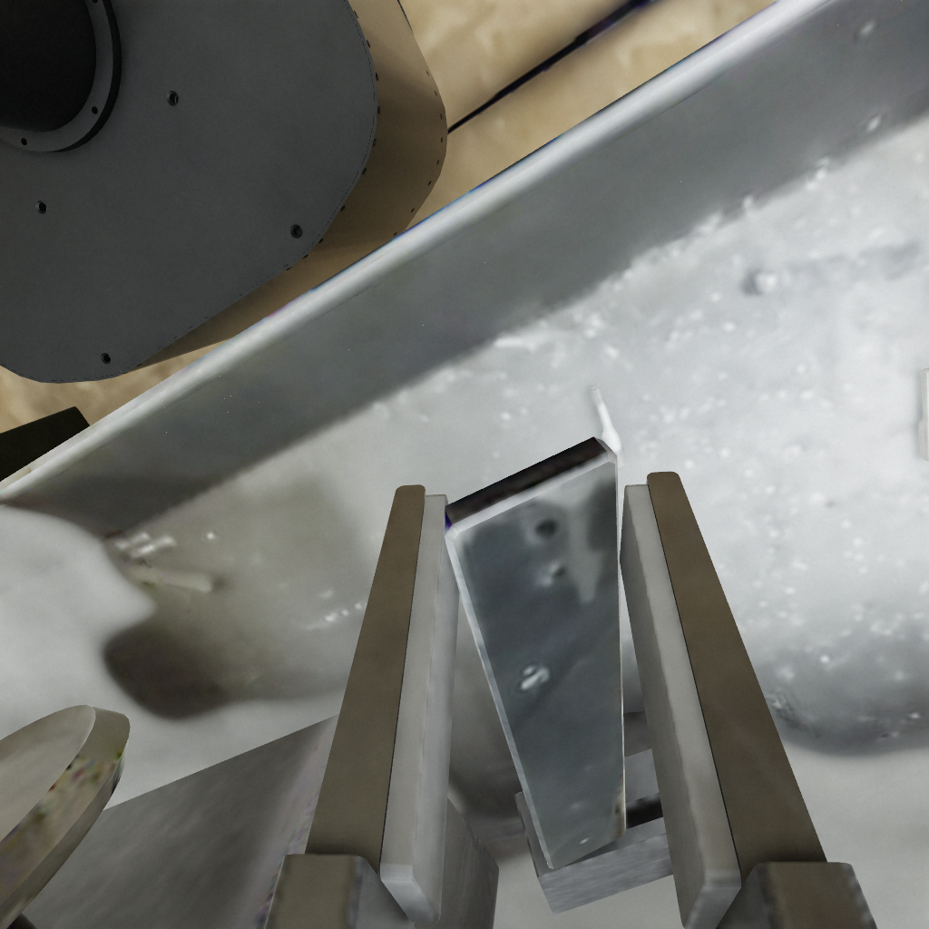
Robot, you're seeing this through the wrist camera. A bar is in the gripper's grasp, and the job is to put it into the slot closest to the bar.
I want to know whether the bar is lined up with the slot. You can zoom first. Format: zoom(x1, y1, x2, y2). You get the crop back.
zoom(380, 589, 720, 929)
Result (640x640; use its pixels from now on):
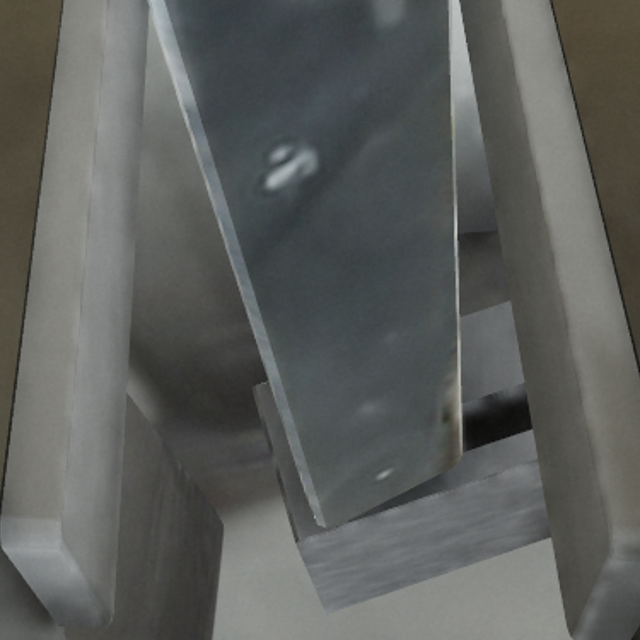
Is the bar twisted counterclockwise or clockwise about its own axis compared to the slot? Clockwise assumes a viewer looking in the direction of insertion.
counterclockwise
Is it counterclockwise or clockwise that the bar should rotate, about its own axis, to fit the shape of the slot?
clockwise
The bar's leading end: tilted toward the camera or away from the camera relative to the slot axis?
toward
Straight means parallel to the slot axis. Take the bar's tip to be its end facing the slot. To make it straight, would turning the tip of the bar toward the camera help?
No
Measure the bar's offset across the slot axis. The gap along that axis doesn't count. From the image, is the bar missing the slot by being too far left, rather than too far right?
Yes
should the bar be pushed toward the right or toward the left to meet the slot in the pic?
toward the right
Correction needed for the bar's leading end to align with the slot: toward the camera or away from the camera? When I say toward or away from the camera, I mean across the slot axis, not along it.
away
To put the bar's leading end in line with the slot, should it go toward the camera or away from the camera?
away
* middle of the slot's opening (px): [485, 420]
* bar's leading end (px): [388, 481]
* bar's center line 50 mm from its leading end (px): [358, 314]
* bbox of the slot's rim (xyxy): [399, 376, 568, 465]
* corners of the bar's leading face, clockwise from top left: [310, 499], [447, 428], [466, 462], [326, 535]
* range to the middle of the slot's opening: 20.5 cm
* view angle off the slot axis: 17 deg
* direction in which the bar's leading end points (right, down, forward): [0.19, 0.76, 0.62]
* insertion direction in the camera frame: [0.19, 0.70, 0.68]
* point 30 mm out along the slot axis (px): [484, 344]
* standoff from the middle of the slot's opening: 2 mm
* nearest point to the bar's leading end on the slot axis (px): [485, 415]
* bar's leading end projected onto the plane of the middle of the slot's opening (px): [389, 485]
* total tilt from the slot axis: 5 deg
